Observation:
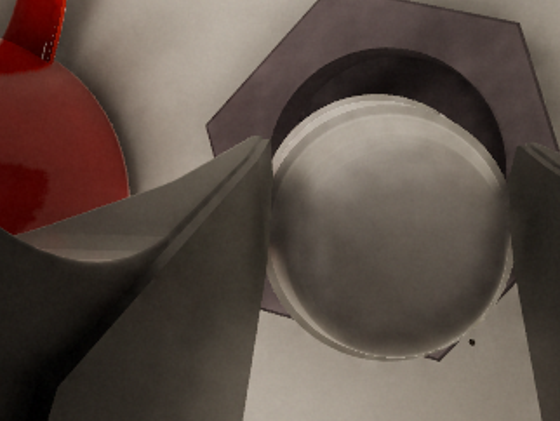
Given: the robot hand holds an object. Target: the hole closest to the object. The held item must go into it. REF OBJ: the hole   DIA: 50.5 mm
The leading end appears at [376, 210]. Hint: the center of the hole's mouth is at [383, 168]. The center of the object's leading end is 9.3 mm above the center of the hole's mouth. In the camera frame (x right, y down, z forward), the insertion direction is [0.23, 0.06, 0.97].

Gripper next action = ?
Swing the object's tail end 13.8° left and 2.5° up in the image, pivoting on its leading end. Shift the object 8.4 mm up in the image. Then push it straight in.
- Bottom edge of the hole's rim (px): [383, 291]
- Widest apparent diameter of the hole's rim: 244 px
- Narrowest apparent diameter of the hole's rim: 237 px
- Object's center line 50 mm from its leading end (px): [388, 233]
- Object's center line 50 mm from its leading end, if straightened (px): [307, 217]
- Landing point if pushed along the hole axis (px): [385, 209]
